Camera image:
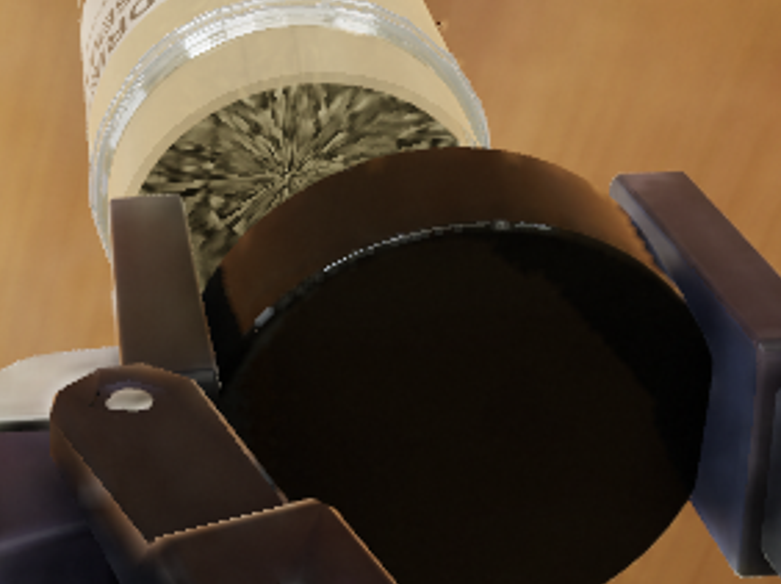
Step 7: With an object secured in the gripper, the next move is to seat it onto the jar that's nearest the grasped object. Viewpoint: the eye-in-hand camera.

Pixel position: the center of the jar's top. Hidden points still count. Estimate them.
[308, 247]
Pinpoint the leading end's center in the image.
[426, 358]
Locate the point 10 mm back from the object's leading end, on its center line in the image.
[453, 429]
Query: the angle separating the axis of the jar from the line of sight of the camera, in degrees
34°
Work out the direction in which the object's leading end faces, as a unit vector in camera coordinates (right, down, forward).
[-0.06, -0.44, 0.89]
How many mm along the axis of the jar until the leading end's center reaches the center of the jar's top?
18 mm
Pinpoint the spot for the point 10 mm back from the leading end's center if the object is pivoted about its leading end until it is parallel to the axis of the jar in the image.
[450, 427]
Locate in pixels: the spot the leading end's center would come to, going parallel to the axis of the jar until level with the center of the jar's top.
[387, 250]
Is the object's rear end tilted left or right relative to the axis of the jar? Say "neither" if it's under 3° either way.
neither
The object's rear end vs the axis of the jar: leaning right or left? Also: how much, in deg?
right, 1°
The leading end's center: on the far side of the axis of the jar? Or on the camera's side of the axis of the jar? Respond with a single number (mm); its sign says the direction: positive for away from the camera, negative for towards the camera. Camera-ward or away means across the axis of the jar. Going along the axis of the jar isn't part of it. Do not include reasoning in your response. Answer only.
3
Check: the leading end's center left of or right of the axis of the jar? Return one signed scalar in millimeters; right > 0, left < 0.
7
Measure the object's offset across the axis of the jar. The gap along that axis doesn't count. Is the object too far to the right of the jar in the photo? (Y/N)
Y
